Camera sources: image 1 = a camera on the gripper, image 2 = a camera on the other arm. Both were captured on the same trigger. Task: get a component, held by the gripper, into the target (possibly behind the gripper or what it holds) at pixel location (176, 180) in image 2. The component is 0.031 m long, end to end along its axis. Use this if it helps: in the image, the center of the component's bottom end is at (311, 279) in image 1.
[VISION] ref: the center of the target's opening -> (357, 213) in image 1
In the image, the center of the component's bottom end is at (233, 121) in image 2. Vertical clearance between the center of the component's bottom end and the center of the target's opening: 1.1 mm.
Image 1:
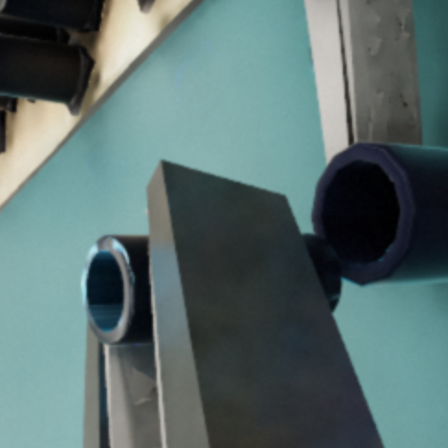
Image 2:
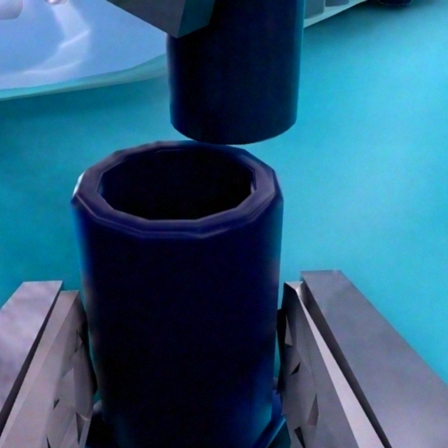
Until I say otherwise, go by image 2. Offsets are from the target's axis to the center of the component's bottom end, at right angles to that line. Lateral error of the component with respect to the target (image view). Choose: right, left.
Right
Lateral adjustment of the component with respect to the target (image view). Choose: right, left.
Left
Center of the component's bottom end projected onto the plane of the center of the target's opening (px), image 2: (233, 132)
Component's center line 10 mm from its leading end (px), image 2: (233, 10)
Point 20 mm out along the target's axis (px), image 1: (233, 209)
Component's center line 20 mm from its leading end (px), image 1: (187, 287)
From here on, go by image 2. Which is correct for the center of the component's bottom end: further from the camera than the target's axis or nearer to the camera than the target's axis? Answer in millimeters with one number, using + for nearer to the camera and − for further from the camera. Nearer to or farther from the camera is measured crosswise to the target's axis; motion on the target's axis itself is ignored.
-10
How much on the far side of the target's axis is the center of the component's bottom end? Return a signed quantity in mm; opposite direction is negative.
10
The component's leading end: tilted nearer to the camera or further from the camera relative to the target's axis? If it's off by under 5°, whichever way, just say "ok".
ok
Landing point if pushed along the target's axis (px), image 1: (317, 278)
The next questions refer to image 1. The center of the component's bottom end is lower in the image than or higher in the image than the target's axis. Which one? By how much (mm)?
Lower, 9 mm
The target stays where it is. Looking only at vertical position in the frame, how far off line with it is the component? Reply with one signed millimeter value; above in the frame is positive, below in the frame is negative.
-9 mm
